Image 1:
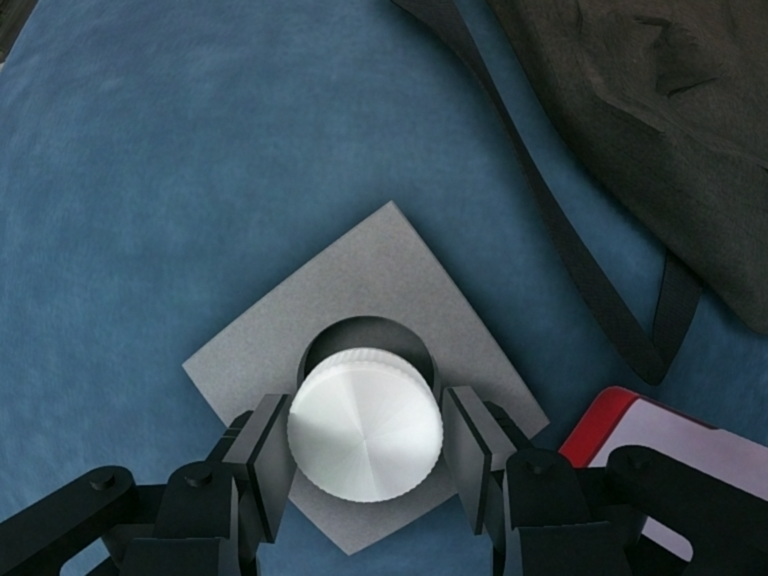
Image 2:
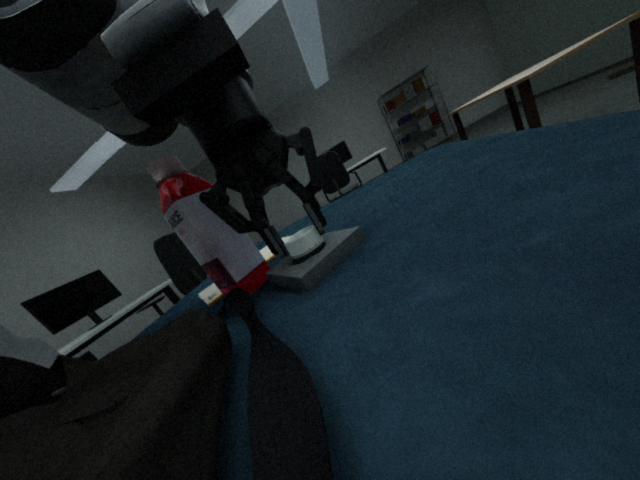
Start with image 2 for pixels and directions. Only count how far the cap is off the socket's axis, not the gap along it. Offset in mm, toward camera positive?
-7.0 mm
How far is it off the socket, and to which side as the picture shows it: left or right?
2.0 mm to the right
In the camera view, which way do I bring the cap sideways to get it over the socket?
To the left
